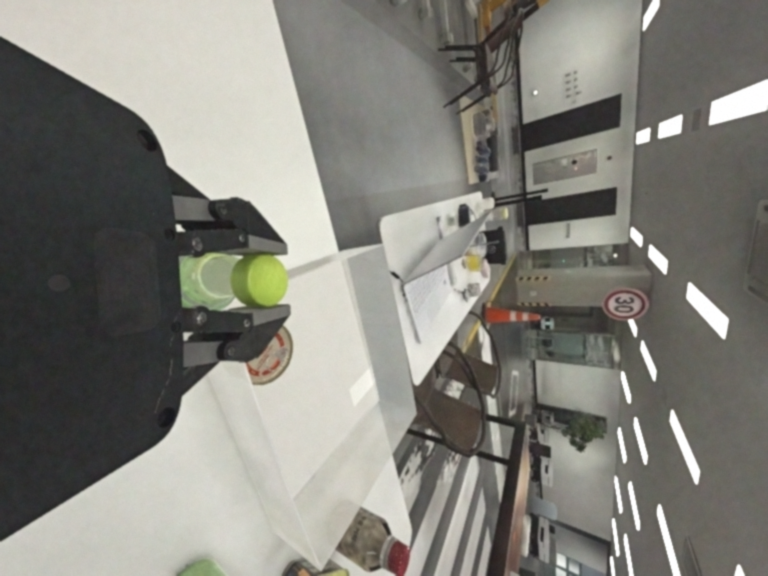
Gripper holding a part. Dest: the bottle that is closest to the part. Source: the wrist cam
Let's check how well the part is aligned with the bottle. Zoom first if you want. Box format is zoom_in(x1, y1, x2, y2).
zoom_in(170, 230, 290, 350)
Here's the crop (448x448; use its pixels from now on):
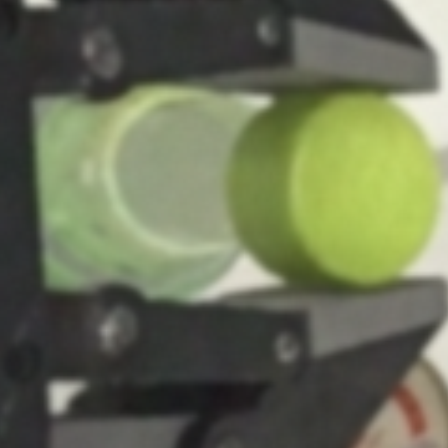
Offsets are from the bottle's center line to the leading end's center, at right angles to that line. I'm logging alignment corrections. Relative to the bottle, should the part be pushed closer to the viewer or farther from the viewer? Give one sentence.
It should be pushed farther from the viewer.
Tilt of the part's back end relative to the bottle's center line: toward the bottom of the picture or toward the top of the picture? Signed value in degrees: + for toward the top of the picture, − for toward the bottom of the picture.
-1
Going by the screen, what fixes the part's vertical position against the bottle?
Bring it higher
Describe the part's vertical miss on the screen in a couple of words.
Too far down
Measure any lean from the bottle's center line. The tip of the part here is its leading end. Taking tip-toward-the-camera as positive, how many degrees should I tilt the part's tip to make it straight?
-10 degrees
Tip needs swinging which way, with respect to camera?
Away from the camera.
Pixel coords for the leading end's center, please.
(314, 190)
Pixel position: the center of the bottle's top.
(227, 169)
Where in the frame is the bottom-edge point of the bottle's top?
(234, 244)
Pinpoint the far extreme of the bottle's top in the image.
(299, 166)
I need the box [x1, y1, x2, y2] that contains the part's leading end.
[224, 93, 390, 288]
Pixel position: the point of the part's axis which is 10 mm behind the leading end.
(362, 188)
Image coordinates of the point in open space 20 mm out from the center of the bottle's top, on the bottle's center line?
(291, 164)
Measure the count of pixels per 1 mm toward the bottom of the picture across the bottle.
5.8
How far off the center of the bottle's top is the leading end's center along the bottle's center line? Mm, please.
29 mm
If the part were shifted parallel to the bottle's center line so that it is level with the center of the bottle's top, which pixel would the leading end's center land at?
(217, 195)
